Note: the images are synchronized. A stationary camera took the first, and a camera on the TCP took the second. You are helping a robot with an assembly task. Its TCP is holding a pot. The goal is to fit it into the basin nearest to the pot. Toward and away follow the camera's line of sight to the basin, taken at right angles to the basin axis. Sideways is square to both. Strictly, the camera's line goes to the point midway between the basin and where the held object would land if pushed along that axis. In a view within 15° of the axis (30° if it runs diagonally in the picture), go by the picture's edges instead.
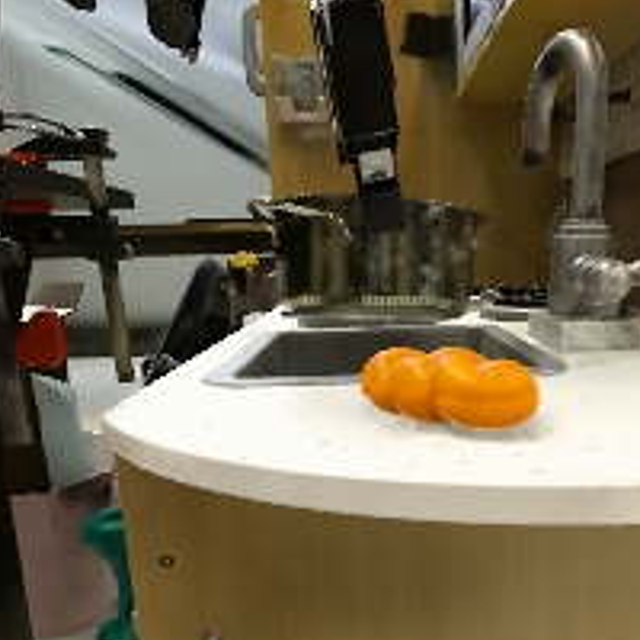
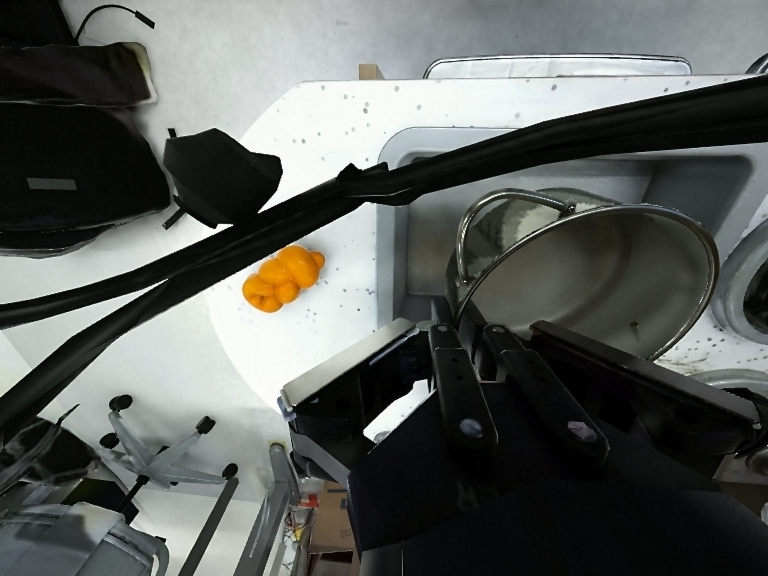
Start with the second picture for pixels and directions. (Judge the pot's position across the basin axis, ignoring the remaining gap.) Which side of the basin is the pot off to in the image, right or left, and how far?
Left, 8.2 mm

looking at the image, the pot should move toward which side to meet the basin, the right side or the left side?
the right side

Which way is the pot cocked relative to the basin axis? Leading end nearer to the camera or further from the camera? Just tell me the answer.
Nearer

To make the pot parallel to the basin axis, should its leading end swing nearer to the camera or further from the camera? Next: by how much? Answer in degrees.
7 degrees further

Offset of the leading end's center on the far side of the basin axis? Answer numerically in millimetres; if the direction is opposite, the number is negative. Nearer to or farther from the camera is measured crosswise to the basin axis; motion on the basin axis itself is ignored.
-17.7

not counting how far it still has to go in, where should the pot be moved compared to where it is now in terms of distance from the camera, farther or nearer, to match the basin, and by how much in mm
farther, 17.7 mm
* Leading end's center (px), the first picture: [373, 318]
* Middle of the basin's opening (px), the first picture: [384, 345]
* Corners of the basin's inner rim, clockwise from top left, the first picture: [226, 379], [280, 331], [480, 324], [547, 367]
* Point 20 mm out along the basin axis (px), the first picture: [383, 314]
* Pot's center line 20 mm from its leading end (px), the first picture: [374, 284]
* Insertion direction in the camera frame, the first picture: [0.03, 0.97, 0.24]
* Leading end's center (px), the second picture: [524, 268]
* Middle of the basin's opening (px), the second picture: [538, 266]
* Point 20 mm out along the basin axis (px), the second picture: [549, 278]
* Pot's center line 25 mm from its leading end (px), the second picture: [541, 287]
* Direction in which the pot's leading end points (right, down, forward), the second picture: [-0.02, -0.55, 0.83]
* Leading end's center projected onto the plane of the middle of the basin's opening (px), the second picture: [516, 257]
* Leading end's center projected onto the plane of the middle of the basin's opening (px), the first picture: [374, 349]

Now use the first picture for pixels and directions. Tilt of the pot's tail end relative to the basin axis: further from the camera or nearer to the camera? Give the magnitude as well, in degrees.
6 degrees further
